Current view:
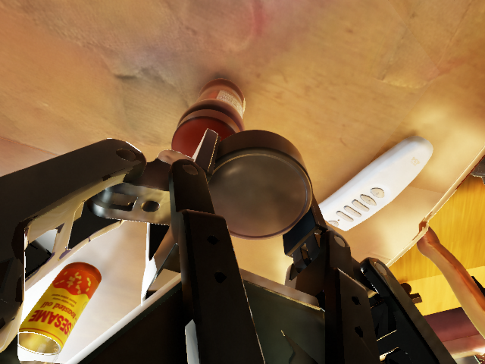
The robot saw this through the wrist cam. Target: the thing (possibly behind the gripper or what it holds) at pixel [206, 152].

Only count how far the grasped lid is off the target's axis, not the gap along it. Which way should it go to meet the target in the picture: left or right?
Left

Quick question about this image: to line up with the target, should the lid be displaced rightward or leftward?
It should be displaced leftward.

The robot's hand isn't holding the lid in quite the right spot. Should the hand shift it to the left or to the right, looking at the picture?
It should shift it to the left.
